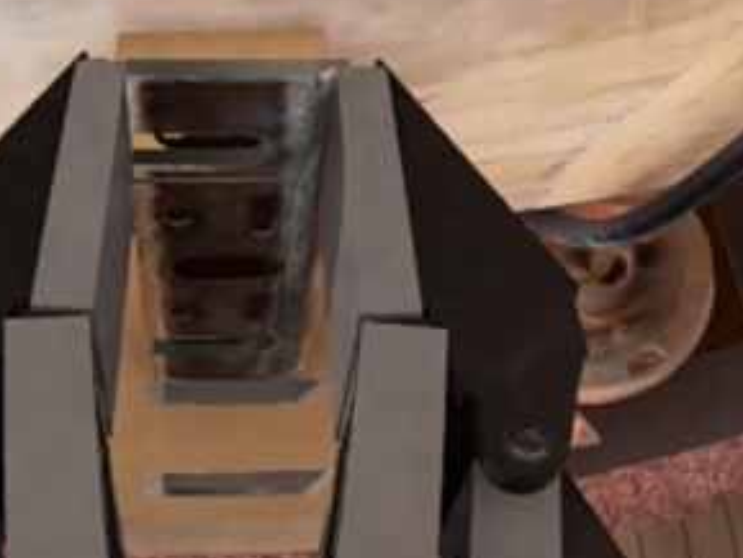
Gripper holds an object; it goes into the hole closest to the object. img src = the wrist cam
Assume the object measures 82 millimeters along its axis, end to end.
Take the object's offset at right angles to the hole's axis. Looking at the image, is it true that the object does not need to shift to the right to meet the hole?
No
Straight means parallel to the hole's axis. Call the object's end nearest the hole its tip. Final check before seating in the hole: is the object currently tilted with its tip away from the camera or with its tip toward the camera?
It is tilted with its tip 3° toward the camera.
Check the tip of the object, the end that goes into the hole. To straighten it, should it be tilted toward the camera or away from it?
Away from it
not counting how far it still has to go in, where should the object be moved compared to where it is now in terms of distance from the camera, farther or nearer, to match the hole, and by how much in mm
nearer, 3 mm
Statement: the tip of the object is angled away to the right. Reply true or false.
false
